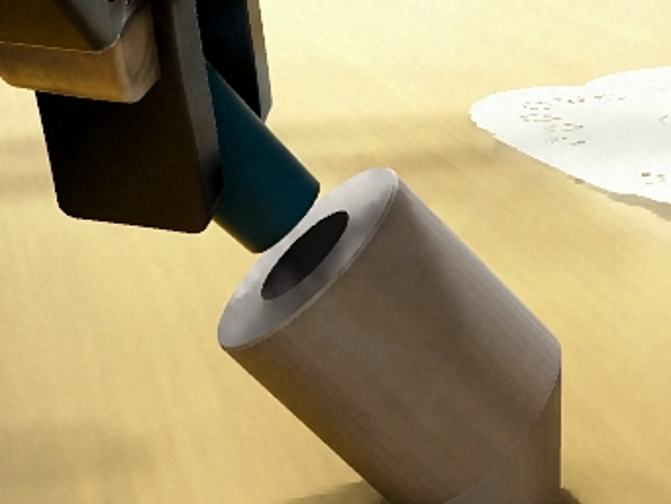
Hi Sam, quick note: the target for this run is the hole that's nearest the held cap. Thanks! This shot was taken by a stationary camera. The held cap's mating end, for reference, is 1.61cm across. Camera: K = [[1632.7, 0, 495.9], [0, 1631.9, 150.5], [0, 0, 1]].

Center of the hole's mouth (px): (304, 254)
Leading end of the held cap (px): (287, 219)
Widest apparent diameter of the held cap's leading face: 99 px
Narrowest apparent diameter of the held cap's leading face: 24 px
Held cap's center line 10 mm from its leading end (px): (236, 171)
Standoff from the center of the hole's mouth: 5.7 mm
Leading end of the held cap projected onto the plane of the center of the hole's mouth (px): (314, 246)

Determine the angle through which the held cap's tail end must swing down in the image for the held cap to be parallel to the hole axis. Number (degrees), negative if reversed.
-0.8

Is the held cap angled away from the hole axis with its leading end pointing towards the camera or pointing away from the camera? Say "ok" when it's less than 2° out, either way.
ok

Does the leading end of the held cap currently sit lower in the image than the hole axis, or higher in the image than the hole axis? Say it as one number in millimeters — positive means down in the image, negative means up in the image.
-1.9

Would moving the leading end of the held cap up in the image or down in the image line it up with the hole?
Down
